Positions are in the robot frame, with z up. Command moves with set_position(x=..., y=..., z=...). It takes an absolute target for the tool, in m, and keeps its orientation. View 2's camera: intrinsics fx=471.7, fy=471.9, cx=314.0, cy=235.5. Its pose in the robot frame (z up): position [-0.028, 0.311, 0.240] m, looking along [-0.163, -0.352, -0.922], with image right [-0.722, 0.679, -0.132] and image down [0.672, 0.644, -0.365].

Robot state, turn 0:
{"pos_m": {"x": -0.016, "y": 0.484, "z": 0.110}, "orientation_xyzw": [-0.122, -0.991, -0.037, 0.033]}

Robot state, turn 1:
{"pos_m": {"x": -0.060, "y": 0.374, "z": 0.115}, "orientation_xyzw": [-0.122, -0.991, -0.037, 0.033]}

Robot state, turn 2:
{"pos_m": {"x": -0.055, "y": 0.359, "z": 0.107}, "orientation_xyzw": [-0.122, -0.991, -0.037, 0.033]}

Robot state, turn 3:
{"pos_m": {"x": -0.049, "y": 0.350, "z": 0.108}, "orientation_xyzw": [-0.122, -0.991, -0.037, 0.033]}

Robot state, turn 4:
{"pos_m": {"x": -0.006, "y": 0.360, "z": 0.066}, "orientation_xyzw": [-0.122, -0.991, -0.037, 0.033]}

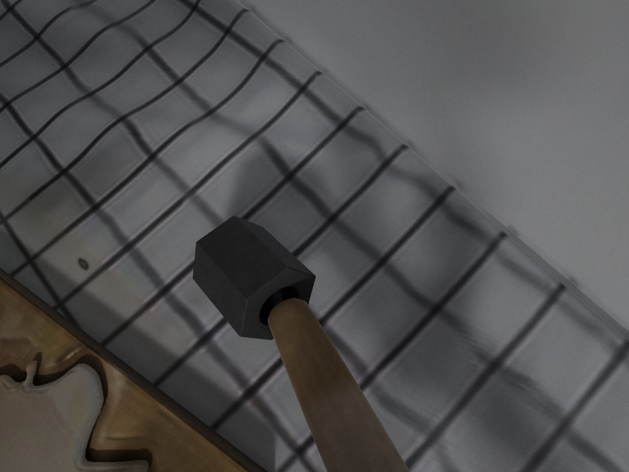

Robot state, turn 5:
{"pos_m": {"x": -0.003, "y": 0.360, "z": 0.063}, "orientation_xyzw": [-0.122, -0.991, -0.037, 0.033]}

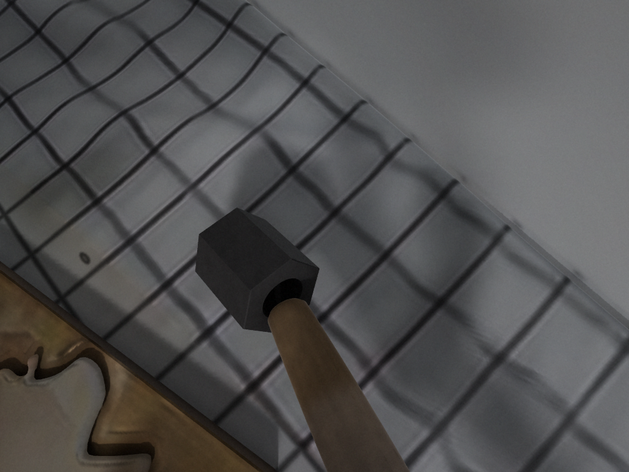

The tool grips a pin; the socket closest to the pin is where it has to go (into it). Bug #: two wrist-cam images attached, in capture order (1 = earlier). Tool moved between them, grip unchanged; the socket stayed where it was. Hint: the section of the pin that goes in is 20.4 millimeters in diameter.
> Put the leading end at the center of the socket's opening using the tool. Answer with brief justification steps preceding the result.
Now at {"x": -0.003, "y": 0.360, "z": 0.063}
Move by {"x": -0.002, "y": -0.004, "z": -0.001}
x: -0.003 - 0.002 = -0.005
y: 0.360 - 0.004 = 0.356
z: 0.063 - 0.001 = 0.062
So: set_position(x=-0.005, y=0.356, z=0.062)
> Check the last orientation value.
[-0.122, -0.991, -0.037, 0.033]
